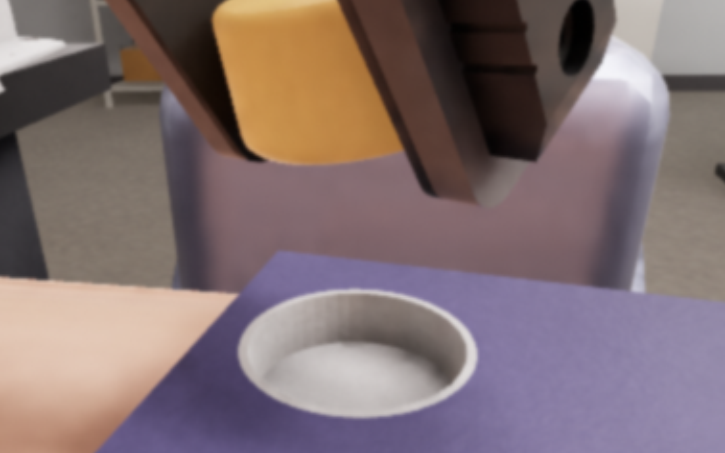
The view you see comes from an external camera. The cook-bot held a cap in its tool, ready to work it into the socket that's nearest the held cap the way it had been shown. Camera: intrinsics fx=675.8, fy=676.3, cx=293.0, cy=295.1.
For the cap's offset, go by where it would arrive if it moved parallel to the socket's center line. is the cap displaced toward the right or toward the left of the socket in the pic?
toward the right
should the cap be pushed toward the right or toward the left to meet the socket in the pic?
toward the left
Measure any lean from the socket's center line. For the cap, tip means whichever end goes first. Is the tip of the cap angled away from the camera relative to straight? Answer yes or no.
yes
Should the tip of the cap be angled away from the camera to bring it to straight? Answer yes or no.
no
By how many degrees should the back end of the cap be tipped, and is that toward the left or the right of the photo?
10°, toward the right.
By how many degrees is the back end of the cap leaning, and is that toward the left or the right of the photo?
10°, toward the left.
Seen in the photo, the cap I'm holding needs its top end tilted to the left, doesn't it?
No
